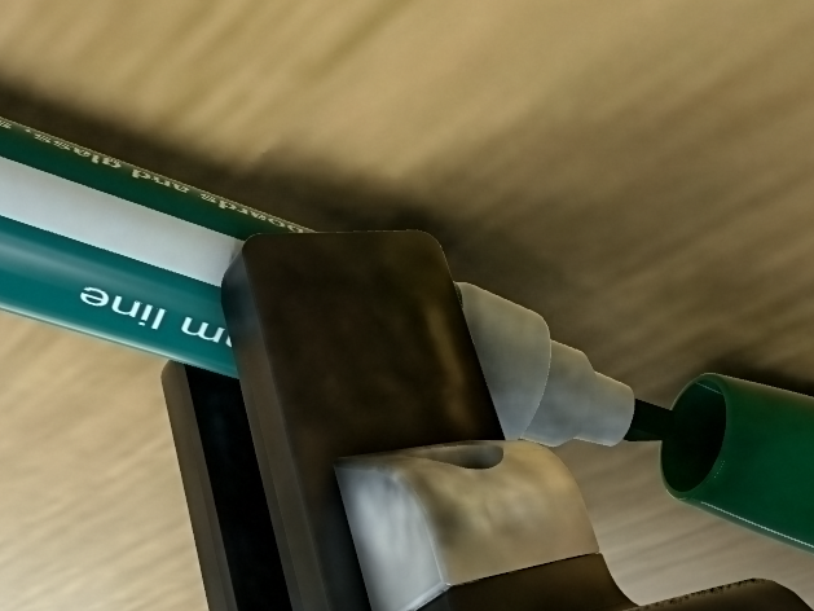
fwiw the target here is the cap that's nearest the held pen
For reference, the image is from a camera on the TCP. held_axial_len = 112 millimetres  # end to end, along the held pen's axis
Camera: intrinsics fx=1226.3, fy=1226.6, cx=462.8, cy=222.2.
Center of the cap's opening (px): x=692, y=435
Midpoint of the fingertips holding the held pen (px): x=294, y=300
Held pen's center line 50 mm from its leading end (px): x=257, y=293
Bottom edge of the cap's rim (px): x=676, y=490
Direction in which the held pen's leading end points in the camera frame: [0.89, 0.33, 0.32]
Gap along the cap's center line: 5.3 mm
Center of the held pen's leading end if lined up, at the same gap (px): x=655, y=422
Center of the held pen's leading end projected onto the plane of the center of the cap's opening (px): x=704, y=440

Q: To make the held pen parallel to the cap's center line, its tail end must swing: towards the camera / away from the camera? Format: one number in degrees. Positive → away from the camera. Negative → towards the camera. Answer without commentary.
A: 2

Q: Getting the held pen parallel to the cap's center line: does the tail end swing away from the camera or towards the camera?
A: Away

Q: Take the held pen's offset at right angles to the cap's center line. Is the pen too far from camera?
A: No

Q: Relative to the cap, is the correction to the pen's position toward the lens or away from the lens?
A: Away from the lens
